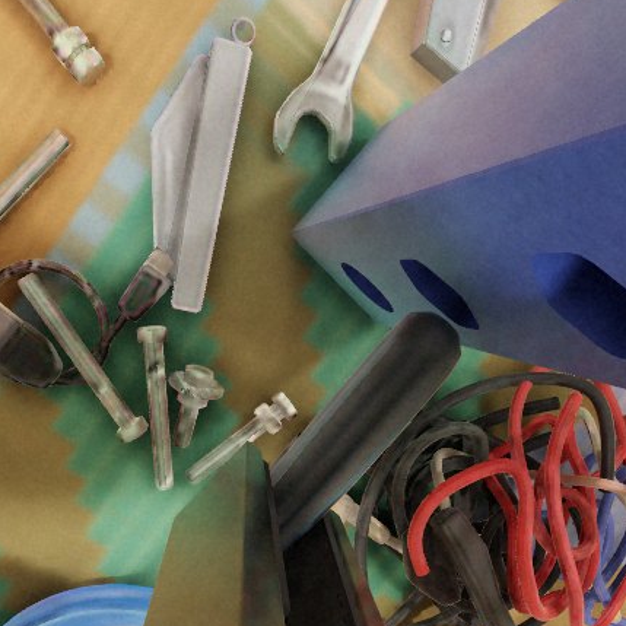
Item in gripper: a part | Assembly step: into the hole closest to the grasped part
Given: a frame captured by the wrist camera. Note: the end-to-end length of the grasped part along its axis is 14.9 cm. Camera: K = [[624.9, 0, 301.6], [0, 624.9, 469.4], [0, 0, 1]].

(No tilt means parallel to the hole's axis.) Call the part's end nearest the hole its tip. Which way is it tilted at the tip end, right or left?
left
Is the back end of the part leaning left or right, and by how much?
Right, 2°
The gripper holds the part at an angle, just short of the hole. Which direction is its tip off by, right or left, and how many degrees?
Left, 2 degrees
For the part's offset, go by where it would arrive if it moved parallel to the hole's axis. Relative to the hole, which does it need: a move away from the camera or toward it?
away
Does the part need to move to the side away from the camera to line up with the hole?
Yes
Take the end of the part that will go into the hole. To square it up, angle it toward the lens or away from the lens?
Toward the lens
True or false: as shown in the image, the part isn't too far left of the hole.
True
